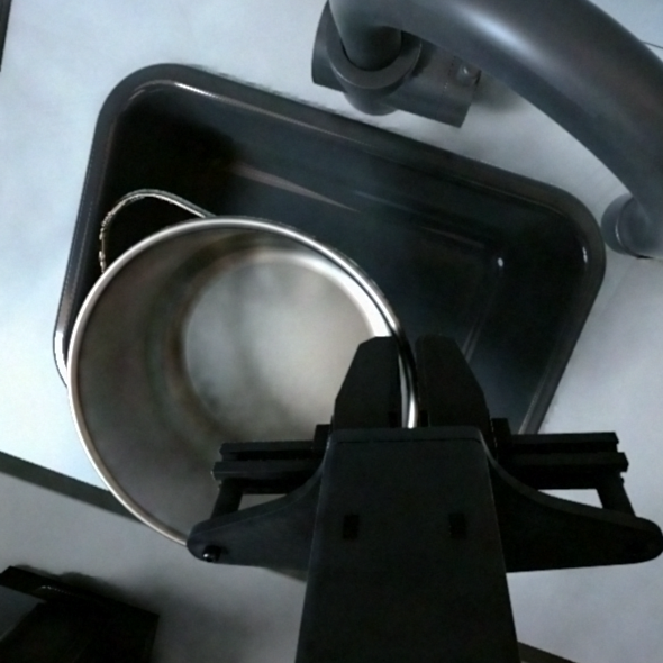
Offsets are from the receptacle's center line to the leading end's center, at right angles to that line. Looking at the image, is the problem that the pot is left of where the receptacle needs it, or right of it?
It's left of it.

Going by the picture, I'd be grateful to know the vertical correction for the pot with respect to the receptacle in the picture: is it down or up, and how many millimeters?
Up, 13.7 mm
